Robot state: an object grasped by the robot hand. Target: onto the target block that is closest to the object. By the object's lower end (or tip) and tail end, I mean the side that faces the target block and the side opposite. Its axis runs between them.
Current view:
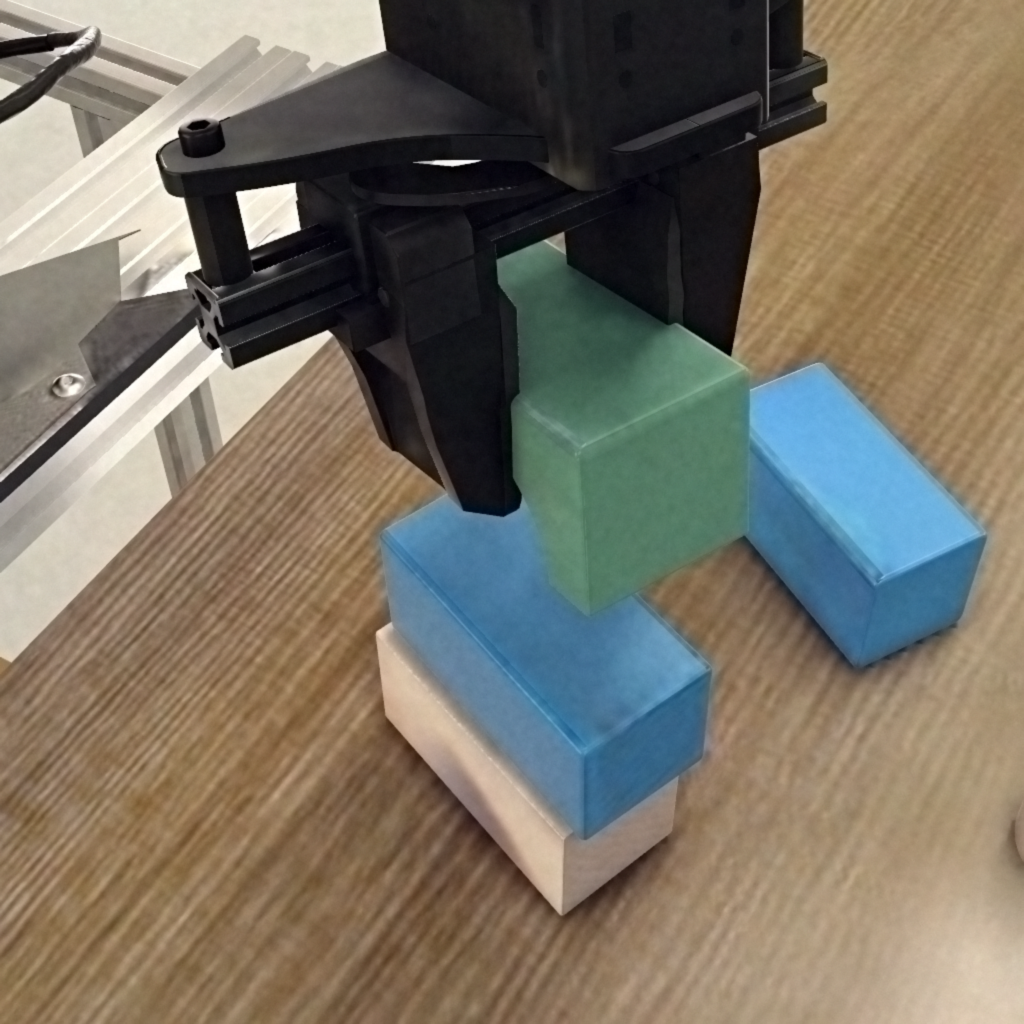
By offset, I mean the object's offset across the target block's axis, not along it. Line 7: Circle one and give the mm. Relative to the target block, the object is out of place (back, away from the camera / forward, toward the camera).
Forward, toward the camera, 3.8 mm

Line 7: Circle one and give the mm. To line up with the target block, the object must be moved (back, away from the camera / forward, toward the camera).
Back, away from the camera, 3.8 mm

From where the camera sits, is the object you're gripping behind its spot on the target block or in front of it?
In front

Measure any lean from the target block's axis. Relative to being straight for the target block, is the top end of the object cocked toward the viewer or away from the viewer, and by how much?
Away from the viewer, 9.8°

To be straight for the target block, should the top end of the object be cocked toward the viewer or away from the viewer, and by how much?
Toward the viewer, 9.8°

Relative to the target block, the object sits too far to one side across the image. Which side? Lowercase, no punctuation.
right

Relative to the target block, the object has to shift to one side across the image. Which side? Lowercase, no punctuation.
left

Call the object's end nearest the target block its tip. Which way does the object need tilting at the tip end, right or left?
Left

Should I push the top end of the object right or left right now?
Right

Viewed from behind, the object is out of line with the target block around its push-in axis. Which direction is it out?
Clockwise

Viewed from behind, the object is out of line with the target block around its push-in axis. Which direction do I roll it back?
Counterclockwise
